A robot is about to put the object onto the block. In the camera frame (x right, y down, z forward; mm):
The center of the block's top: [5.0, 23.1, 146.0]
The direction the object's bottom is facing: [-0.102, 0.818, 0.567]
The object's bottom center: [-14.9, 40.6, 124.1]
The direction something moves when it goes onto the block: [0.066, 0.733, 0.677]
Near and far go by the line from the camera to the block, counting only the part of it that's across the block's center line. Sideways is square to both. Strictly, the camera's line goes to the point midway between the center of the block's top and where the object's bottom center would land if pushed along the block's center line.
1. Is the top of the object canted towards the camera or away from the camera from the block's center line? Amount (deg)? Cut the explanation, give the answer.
6.4° away
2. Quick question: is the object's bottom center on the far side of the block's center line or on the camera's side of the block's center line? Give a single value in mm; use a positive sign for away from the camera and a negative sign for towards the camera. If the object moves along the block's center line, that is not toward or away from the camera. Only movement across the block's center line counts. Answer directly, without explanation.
-24.4
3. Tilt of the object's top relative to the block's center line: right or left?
Right
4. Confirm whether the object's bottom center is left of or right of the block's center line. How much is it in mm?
24.0 mm left
